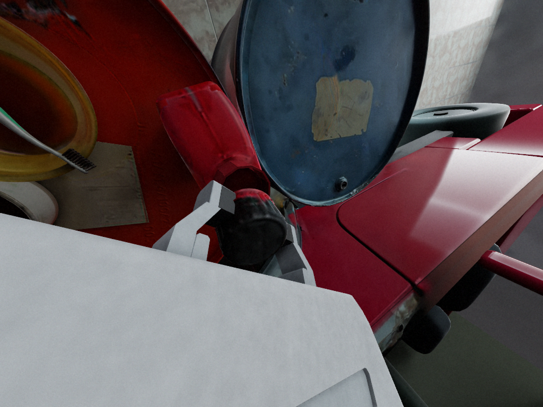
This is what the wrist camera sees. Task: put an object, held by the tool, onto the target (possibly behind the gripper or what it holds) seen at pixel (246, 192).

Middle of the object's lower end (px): [245, 216]
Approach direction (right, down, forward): [-0.45, -0.38, 0.80]
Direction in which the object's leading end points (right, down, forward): [-0.39, -0.48, 0.79]
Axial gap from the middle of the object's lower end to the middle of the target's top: 4.6 mm
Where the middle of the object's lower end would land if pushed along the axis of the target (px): [243, 214]
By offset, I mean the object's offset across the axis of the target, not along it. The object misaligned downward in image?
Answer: Yes
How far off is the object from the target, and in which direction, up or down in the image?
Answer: 16.3 mm down
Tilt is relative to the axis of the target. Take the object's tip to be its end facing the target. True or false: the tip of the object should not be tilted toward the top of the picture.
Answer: True
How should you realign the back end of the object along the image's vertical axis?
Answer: Tilt it up
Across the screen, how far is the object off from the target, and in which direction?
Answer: 3.2 mm to the left
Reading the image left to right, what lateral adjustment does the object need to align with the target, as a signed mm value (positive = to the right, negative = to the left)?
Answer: +3.2 mm
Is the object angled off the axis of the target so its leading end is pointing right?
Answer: Yes
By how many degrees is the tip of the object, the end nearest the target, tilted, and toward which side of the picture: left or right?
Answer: 4° to the right
